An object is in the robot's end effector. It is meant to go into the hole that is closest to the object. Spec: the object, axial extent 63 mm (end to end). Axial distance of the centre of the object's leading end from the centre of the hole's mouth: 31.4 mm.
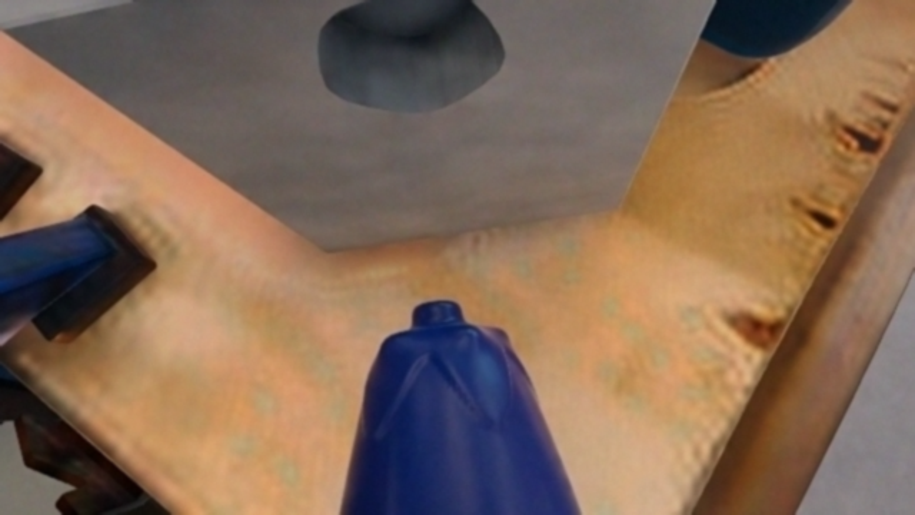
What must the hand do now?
Tilt the object's back end 2.7 degrees closer to the camera, pivoting on its leading end. Move the object 12.0 mm closer to the camera. Then slide it straight in.
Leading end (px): [435, 301]
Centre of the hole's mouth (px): [411, 62]
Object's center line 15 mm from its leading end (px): [447, 409]
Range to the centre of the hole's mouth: 7.7 cm
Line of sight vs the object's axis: 81.7 degrees
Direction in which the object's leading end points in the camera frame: [-0.11, -0.97, 0.22]
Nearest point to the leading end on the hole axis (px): [434, 282]
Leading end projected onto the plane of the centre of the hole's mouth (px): [415, 109]
